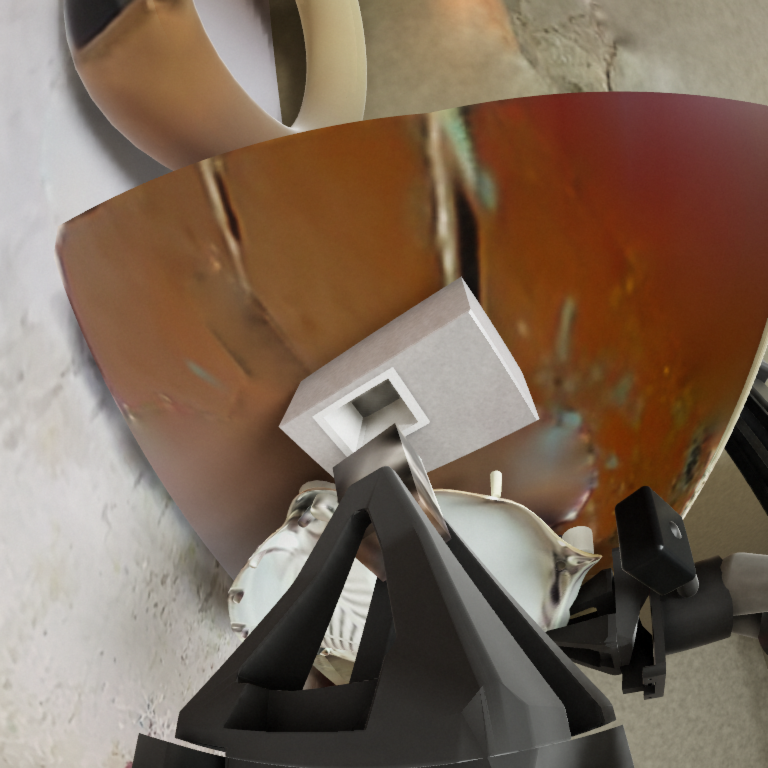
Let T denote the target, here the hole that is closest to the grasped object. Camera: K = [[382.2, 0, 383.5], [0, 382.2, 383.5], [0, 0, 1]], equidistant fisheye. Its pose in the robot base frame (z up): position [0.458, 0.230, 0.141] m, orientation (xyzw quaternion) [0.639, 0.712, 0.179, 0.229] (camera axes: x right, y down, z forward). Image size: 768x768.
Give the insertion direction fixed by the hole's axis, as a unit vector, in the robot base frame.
[0.00, 0.00, -1.00]

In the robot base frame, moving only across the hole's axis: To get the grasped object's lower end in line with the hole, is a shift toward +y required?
no

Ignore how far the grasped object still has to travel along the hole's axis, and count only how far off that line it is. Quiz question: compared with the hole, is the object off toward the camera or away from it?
Away from it

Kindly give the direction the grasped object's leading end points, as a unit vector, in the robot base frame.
[0.19, -0.19, -0.96]

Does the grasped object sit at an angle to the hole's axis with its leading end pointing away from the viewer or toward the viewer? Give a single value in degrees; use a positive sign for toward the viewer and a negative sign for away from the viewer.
-12

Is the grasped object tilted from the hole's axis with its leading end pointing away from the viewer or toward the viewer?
away

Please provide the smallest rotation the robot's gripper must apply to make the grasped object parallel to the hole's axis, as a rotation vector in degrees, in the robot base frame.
[11, 11, 0]

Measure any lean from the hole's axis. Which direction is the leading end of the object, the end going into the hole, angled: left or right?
left

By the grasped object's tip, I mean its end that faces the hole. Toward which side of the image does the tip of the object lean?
Left

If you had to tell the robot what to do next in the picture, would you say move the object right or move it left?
I'd say move it left.

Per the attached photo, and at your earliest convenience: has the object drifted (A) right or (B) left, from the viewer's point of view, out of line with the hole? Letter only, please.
A

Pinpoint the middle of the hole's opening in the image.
[370, 420]

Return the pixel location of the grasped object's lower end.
[377, 463]

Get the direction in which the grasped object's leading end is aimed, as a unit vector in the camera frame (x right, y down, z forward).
[-0.11, -0.39, 0.91]

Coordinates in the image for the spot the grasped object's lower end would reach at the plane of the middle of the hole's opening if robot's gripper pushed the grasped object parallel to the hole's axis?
[382, 432]
